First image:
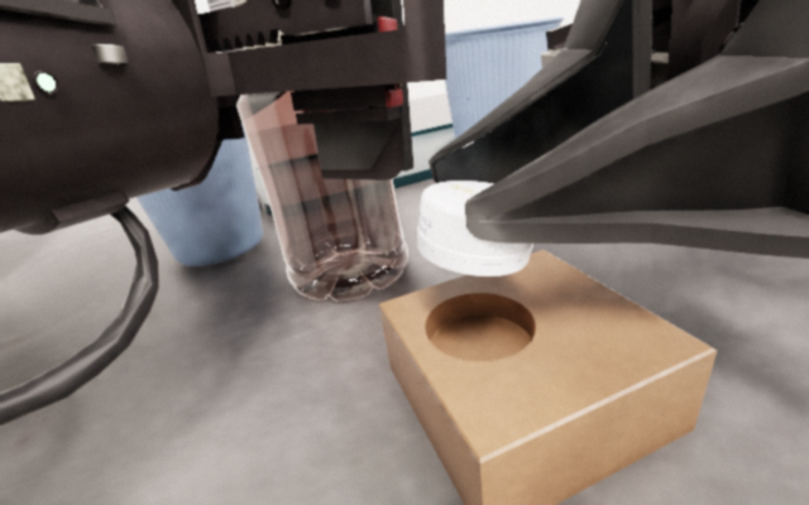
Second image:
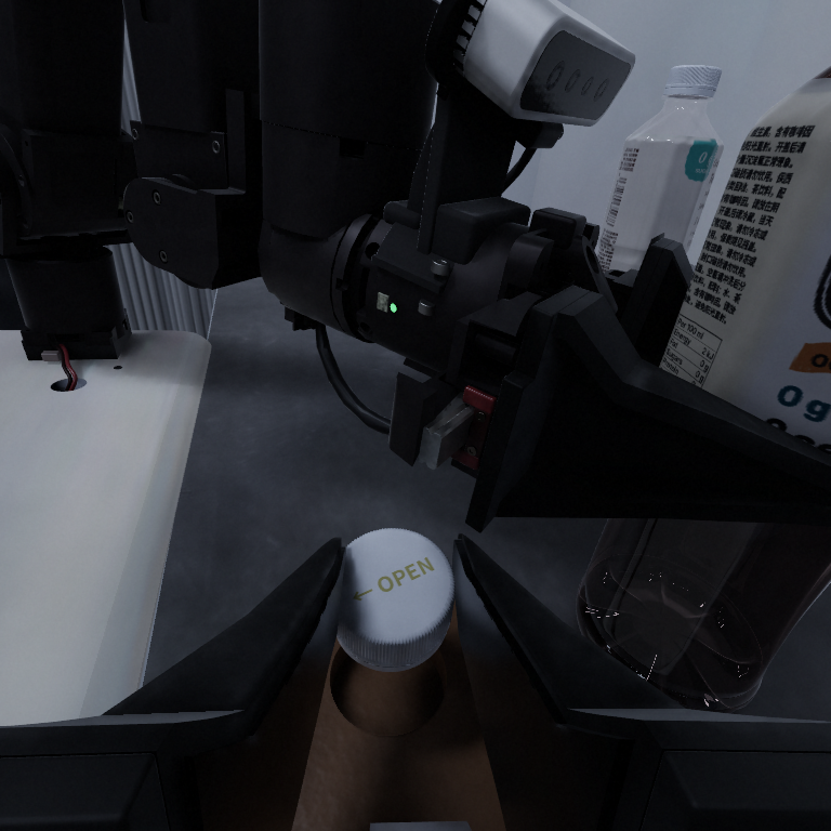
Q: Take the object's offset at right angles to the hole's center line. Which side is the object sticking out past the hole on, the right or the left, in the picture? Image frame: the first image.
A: left

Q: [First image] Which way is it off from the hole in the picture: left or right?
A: Left

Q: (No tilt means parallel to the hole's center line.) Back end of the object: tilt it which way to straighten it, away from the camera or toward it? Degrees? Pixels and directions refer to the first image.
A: Toward the camera, 3°

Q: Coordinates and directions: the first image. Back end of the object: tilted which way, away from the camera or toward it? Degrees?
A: Away from the camera, 3°

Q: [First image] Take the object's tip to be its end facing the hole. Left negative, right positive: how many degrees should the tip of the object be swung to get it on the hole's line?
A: 11°

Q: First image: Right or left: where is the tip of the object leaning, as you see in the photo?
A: left

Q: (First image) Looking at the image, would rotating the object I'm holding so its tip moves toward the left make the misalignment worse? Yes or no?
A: Yes

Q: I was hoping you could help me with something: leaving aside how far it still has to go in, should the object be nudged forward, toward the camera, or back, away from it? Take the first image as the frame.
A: back

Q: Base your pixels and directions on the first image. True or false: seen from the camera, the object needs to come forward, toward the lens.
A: False
